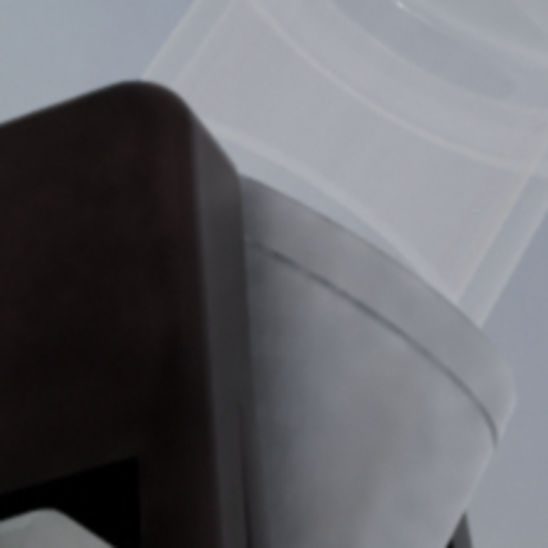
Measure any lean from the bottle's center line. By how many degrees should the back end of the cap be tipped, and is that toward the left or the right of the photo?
5°, toward the left.
